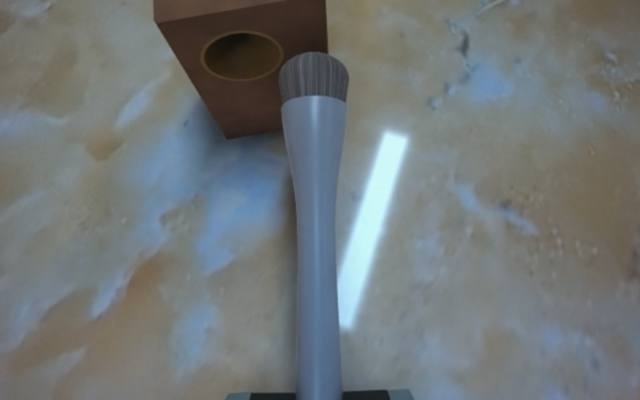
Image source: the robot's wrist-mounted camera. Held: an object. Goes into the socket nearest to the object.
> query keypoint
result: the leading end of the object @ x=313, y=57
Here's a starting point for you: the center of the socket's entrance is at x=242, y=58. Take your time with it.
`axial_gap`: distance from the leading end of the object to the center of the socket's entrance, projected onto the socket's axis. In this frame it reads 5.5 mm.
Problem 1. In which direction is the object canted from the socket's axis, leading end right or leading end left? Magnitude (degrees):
8.1° right
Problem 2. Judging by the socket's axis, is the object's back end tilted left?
yes
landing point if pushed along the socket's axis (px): x=310, y=39
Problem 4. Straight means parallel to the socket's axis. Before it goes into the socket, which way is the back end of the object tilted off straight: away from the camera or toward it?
The back end is tilted 10.7° away from the camera.
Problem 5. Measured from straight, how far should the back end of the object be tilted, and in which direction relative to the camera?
10.7°, toward the camera
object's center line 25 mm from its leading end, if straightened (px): x=331, y=147
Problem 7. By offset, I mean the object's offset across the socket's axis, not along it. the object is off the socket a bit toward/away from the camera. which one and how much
toward, 3 mm
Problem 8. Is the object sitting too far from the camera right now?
No
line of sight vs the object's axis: 60.1°
